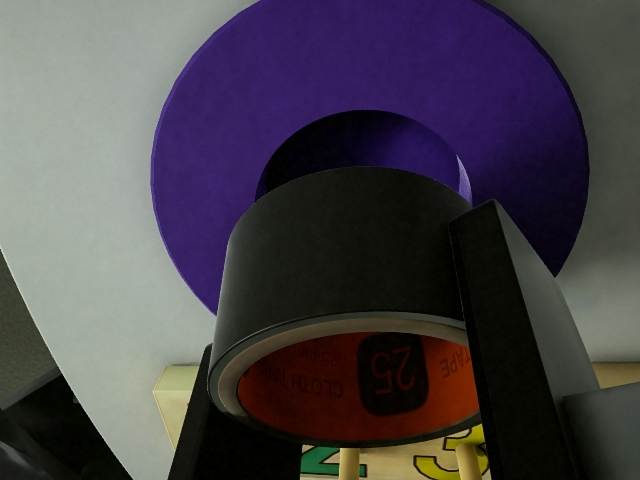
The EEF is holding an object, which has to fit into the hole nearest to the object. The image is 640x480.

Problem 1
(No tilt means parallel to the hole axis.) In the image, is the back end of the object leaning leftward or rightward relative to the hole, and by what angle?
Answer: Rightward, 4°
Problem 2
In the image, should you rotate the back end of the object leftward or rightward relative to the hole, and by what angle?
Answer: Leftward, 4°
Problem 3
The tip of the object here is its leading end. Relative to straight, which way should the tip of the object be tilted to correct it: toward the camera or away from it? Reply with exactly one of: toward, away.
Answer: away
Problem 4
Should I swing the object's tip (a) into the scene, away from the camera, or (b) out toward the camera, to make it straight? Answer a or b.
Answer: a
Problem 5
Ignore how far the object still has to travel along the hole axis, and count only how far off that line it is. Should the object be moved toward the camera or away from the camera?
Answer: away from the camera
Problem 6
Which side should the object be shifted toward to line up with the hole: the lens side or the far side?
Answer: the far side
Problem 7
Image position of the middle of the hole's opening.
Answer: [360, 218]
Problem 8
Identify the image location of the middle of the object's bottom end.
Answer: [353, 263]
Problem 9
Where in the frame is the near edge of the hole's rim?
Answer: [363, 108]
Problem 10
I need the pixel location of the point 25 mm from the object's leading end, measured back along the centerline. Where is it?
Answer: [361, 395]
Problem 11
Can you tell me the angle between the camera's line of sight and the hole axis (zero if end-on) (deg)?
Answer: 27 degrees
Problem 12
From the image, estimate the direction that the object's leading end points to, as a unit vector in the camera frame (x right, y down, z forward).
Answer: [0.00, -0.75, 0.66]
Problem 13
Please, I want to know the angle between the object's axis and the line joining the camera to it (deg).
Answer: 51 degrees
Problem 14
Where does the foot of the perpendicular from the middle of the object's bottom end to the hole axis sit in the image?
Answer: [359, 266]
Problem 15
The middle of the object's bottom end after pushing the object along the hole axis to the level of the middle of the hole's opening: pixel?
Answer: [355, 214]
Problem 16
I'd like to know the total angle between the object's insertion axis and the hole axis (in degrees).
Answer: 19 degrees
